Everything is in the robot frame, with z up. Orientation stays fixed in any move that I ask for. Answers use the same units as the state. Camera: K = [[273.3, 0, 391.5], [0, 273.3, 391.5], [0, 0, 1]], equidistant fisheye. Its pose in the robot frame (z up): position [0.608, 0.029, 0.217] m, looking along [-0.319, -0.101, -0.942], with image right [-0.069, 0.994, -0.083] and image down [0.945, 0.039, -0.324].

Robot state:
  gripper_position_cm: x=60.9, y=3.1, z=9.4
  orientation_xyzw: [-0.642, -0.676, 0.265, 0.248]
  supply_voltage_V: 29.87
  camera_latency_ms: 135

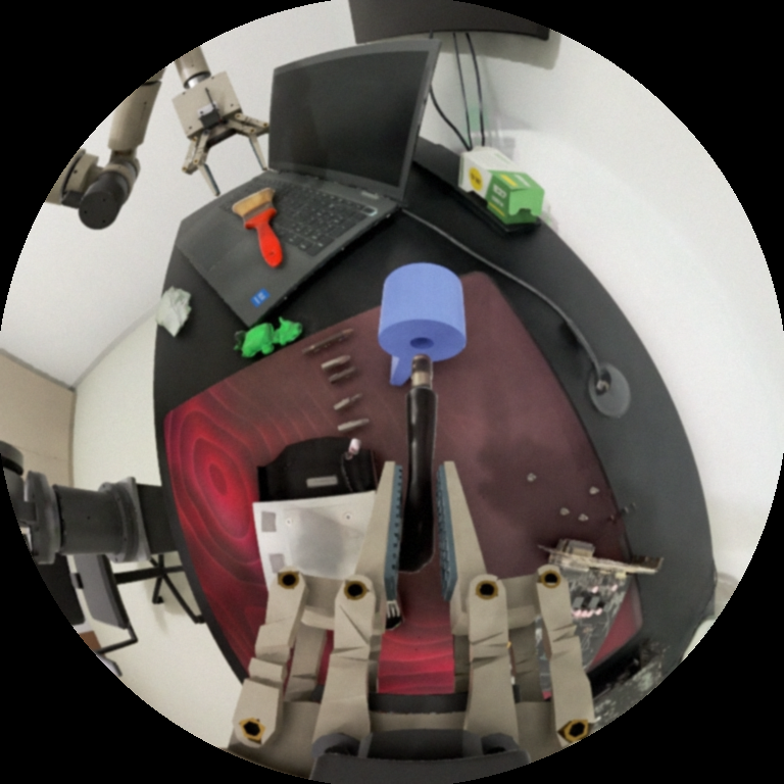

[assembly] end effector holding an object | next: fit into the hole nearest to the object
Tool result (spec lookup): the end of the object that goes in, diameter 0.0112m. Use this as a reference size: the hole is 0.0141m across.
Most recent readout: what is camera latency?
135 ms
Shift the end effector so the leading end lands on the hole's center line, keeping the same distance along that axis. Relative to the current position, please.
x=0.0, y=0.0, z=-0.4
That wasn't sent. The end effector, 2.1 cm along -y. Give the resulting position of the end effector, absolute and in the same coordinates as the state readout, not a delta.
x=60.9, y=1.0, z=9.4
